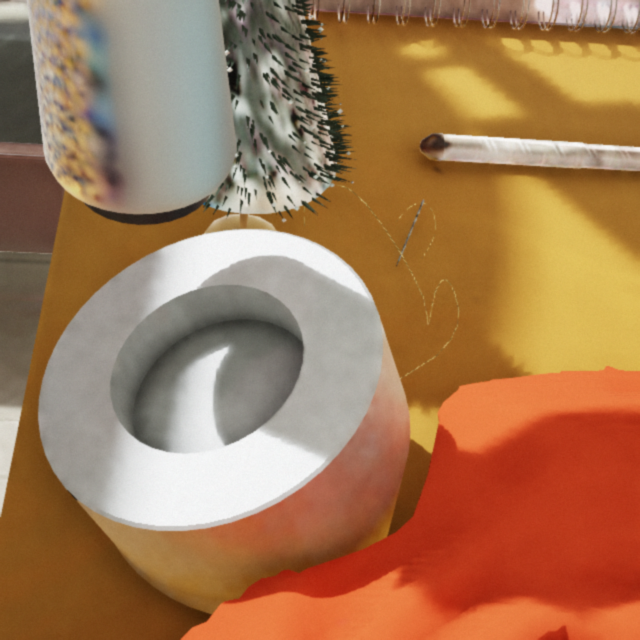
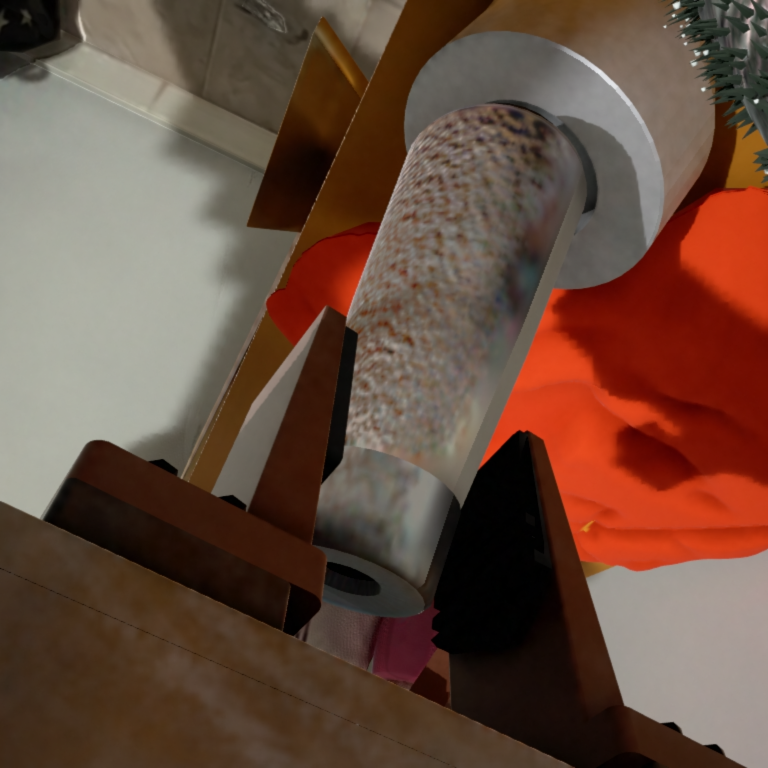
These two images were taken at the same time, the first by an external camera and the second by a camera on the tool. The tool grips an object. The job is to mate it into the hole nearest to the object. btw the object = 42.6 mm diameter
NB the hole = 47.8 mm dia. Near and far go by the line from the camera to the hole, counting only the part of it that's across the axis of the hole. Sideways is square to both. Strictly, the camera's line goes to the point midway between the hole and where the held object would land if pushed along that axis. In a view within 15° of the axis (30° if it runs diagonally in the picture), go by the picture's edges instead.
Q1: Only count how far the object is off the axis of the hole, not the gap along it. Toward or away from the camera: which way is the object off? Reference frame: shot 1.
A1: Away from the camera
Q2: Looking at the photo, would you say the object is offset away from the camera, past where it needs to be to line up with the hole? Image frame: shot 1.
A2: Yes
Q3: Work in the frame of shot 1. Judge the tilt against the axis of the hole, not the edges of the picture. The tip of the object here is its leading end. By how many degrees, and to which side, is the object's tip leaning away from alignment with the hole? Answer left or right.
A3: 16.5 degrees, left
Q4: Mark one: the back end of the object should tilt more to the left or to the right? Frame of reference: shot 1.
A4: left
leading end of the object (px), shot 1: (145,181)
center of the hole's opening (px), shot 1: (205,364)
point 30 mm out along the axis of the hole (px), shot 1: (161,287)
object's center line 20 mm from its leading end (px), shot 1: (137,110)
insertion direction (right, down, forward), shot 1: [0.24, 0.59, 0.77]
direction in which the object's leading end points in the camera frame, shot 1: [-0.03, 0.69, 0.72]
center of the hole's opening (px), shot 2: (521,175)
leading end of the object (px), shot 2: (503,159)
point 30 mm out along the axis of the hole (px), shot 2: (469,234)
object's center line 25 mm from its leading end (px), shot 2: (477,229)
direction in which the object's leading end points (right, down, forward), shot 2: [0.32, -0.78, 0.54]
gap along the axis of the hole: 32.1 mm
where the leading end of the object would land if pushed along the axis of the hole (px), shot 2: (565,93)
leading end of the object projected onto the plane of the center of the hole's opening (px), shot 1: (190,267)
